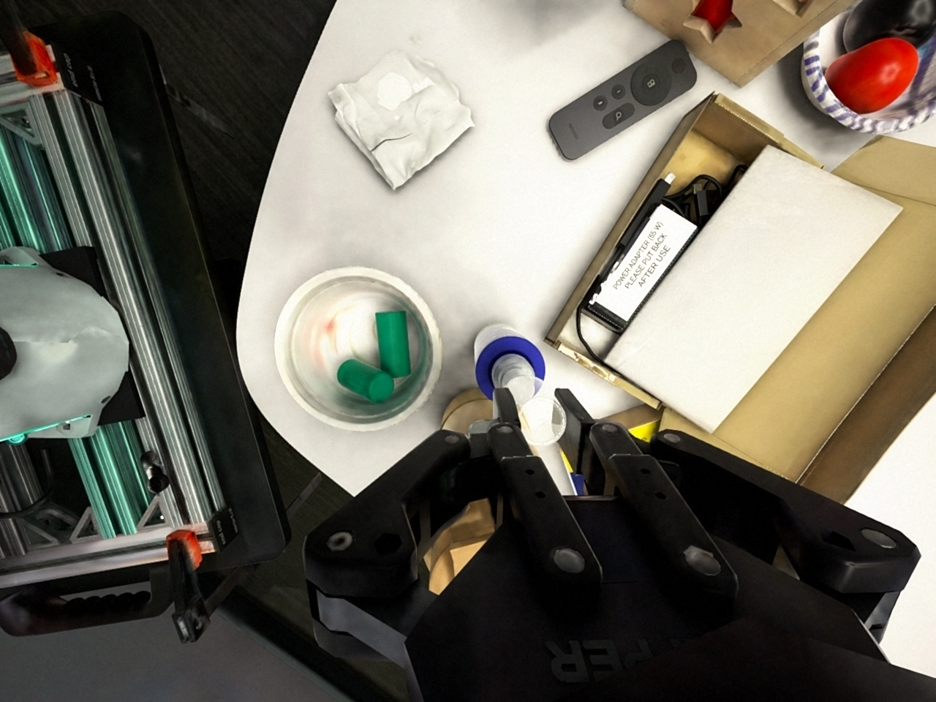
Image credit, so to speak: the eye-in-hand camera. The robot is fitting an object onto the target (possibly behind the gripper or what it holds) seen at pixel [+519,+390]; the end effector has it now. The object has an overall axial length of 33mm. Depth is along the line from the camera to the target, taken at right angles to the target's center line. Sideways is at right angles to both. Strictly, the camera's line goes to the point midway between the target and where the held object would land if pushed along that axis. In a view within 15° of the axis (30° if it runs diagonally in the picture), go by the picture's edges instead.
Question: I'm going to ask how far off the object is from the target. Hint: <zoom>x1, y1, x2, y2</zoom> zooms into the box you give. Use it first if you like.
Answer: <zoom>480, 330, 600, 450</zoom>
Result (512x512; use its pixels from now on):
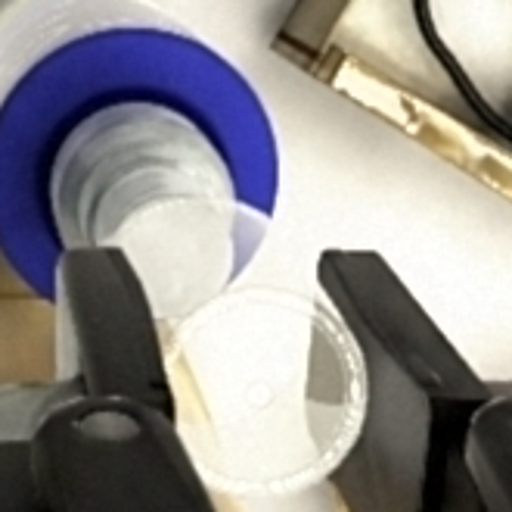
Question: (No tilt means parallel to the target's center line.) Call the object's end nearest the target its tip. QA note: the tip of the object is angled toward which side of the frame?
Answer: Left
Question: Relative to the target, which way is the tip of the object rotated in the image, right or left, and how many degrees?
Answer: Left, 3 degrees
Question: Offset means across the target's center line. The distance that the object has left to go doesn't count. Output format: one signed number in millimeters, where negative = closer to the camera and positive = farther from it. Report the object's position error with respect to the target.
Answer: -2.0
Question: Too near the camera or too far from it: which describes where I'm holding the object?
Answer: Too near the camera.
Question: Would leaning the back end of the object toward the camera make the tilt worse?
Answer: Yes
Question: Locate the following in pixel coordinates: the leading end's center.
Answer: x=197, y=312
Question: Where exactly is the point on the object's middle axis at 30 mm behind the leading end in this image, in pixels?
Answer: x=252, y=385
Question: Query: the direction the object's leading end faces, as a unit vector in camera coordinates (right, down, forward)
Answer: [-0.02, -0.10, 0.99]
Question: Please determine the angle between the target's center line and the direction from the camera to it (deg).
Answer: 16°
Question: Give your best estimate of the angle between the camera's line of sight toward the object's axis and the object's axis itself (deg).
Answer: 17°
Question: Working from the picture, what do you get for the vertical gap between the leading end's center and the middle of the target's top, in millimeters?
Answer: 31.6 mm
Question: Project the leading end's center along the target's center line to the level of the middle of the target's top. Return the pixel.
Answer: x=163, y=244
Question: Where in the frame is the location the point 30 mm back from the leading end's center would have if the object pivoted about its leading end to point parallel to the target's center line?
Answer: x=241, y=402
